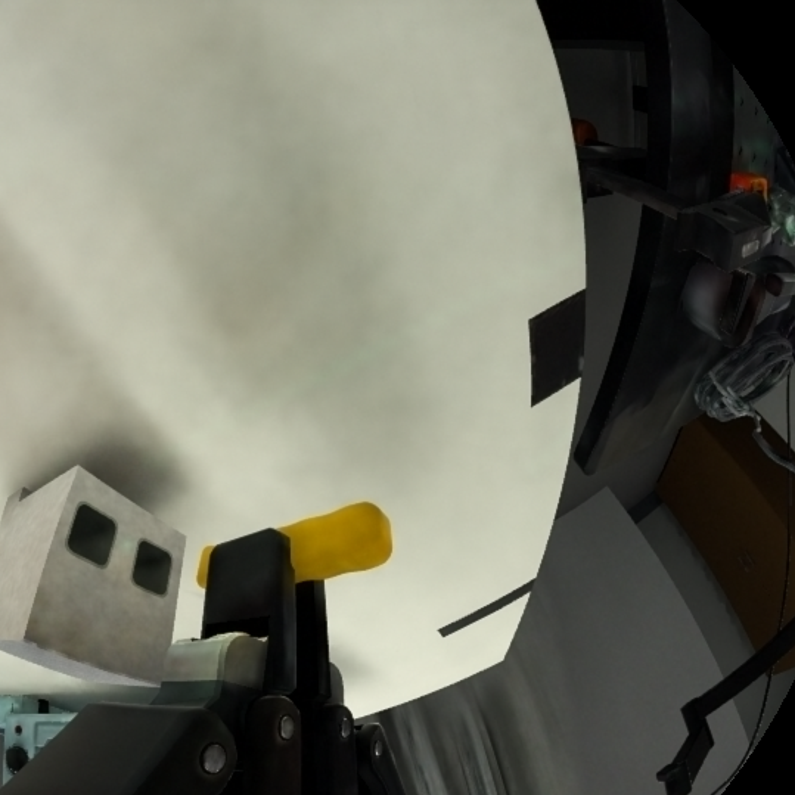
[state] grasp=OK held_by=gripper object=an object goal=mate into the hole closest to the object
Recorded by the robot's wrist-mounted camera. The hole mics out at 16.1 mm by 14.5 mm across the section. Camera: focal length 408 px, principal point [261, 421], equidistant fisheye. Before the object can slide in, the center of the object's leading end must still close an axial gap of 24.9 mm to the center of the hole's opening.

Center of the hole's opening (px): [152, 568]
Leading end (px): [207, 572]
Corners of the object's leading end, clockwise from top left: [198, 547], [222, 561], [216, 597], [191, 584]
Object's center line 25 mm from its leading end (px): [281, 557]
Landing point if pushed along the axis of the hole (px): [150, 585]
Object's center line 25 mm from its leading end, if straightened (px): [283, 552]

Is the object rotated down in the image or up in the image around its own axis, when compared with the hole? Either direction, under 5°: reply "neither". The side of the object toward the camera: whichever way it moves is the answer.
neither

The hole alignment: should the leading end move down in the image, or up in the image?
Up

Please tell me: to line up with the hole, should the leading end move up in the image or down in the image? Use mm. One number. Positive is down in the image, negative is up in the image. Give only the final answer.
-5

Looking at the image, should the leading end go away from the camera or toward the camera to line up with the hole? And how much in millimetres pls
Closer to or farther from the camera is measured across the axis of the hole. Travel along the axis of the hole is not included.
Away, 3 mm

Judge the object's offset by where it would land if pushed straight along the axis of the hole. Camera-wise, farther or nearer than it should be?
Nearer

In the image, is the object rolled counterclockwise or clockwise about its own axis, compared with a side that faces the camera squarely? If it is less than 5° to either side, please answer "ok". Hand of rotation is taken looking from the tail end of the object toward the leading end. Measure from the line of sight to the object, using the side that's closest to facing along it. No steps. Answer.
Clockwise

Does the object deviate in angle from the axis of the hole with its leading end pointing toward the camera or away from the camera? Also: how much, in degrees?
Away, 2.5°
